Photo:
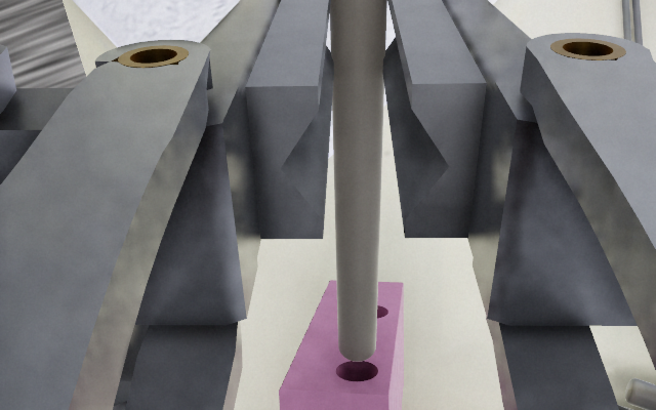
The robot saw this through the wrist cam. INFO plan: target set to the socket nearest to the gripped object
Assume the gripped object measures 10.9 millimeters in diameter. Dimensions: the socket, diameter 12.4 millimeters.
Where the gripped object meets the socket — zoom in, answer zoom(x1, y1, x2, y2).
zoom(260, 210, 460, 410)
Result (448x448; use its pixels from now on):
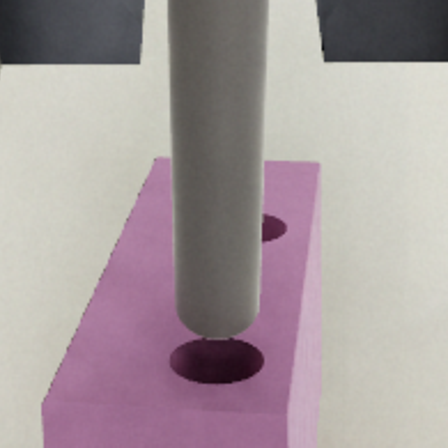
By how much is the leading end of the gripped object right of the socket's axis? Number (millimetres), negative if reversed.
0
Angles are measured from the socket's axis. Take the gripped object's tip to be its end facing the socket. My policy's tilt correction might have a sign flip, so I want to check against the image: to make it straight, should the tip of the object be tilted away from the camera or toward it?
The tip should be tilted toward the camera.
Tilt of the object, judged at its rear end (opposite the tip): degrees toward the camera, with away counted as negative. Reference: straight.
24°
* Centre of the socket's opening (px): (216, 360)
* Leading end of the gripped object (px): (217, 311)
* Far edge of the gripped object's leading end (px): (216, 279)
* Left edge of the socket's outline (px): (168, 360)
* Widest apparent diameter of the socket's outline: 96 px
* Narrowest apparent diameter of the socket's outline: 47 px
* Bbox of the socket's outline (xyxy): [168, 337, 264, 384]
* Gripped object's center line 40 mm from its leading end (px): (217, 80)
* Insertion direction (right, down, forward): [0.03, 0.97, 0.23]
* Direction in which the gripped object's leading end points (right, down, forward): [0.03, 0.80, 0.61]
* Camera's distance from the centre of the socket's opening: 18.4 cm
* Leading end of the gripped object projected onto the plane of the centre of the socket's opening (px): (217, 357)
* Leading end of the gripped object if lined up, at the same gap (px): (215, 314)
